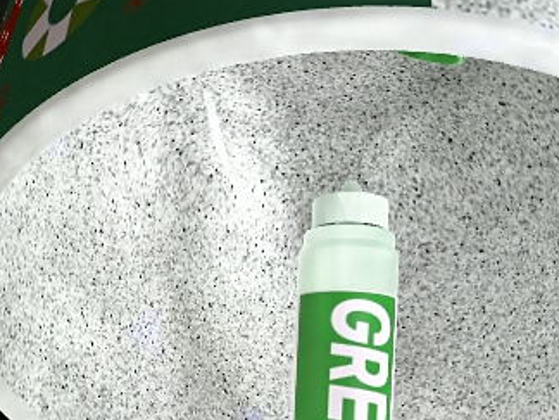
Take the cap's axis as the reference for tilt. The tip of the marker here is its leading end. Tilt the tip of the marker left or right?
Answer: Right

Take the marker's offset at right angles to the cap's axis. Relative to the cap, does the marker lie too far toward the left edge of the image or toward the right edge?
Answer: It lies too far toward the left edge.

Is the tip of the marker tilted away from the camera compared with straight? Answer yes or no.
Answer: yes

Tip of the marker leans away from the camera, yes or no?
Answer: Yes
